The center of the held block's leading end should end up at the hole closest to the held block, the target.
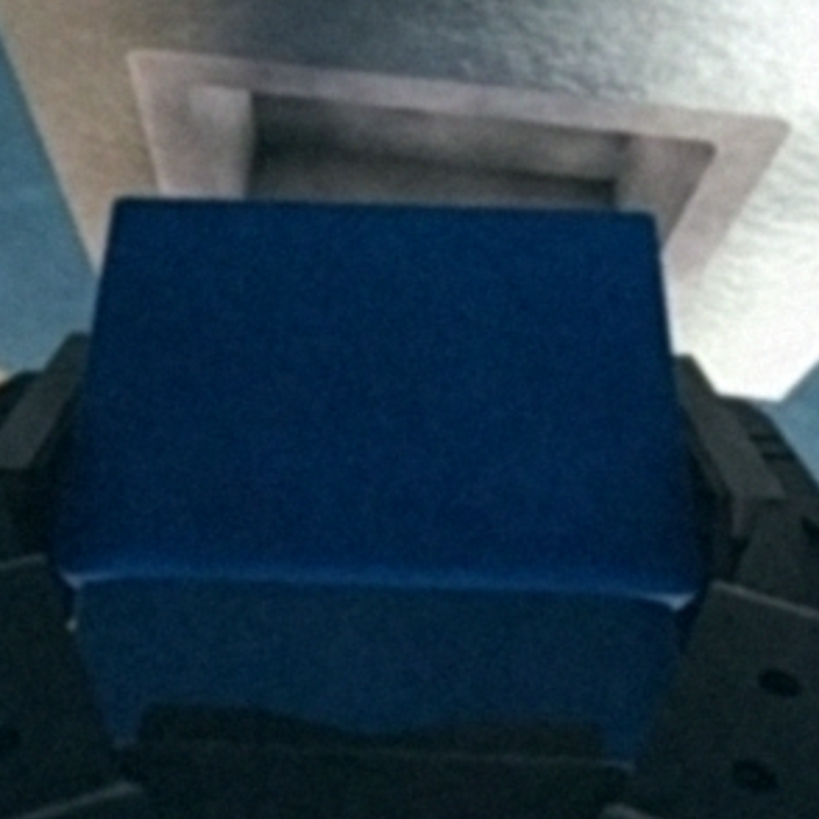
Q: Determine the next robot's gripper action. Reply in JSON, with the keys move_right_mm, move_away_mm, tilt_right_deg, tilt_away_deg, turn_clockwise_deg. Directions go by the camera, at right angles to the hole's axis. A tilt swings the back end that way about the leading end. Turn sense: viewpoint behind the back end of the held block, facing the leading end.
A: {"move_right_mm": 6.3, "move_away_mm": -1.0, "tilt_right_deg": -5, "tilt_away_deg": -1, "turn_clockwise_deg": 1}
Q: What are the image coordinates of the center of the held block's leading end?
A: [379, 305]
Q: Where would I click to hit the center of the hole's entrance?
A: [431, 229]
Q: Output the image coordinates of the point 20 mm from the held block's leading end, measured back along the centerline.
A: [375, 457]
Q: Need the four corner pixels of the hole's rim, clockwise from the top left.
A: [186, 83], [721, 142], [615, 337], [225, 291]
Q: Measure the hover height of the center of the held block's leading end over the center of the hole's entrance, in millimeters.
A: 11.7
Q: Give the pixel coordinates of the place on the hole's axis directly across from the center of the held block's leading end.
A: [425, 307]
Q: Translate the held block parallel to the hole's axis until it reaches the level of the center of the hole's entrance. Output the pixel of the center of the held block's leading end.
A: [387, 227]
